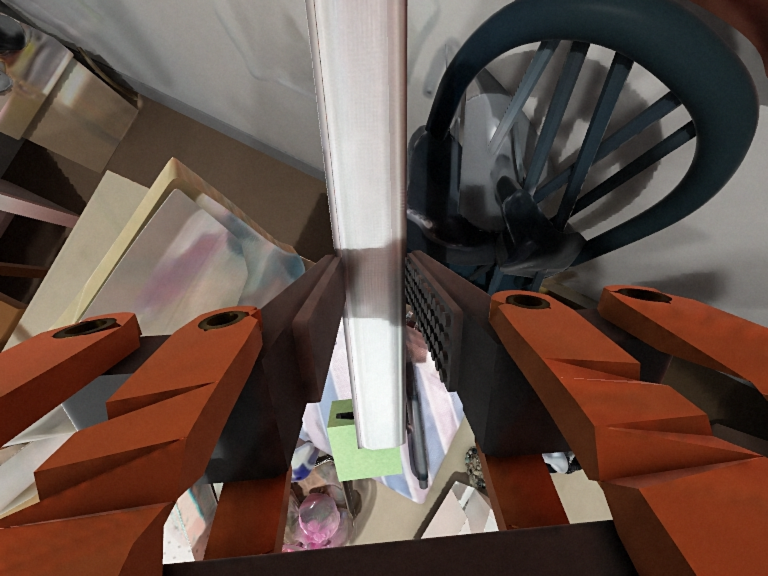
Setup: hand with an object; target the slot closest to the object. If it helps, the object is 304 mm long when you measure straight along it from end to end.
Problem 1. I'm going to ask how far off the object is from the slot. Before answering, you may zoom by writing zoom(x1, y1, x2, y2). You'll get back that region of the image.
zoom(230, 210, 570, 550)
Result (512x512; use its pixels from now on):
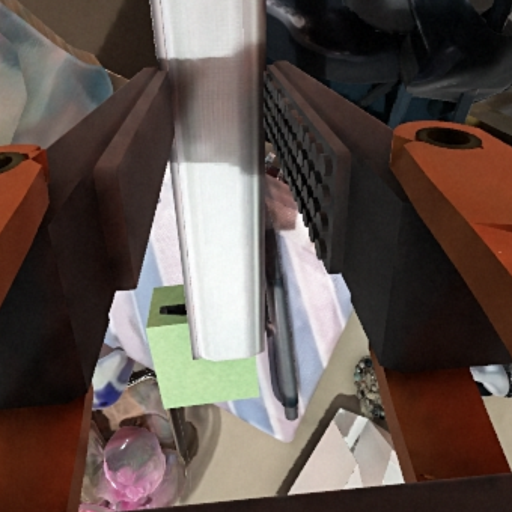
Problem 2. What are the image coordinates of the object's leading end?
[228, 356]
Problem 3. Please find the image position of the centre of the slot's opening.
[198, 307]
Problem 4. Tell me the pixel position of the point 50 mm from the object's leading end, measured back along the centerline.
[223, 268]
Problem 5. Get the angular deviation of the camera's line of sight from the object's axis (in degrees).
33.1°
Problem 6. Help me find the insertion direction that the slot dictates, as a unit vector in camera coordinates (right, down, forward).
[0.09, 0.94, 0.34]
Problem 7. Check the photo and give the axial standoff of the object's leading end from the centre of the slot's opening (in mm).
3 mm
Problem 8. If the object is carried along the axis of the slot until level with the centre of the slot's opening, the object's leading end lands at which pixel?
[229, 361]
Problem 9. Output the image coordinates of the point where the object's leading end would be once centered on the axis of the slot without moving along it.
[198, 303]
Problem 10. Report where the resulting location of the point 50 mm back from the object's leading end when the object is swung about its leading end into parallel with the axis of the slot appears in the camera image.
[216, 263]
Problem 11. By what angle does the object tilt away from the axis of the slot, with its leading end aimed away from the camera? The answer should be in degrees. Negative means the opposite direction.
3.7
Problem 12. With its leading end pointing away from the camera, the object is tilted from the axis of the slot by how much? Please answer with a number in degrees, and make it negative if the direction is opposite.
3.7
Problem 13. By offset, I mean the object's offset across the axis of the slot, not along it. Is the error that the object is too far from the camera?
No
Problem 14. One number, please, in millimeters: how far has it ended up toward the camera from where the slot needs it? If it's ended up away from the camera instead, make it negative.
+31 mm
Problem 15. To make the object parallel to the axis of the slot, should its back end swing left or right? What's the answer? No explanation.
Left
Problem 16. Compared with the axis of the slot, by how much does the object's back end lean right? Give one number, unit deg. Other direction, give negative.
2.5
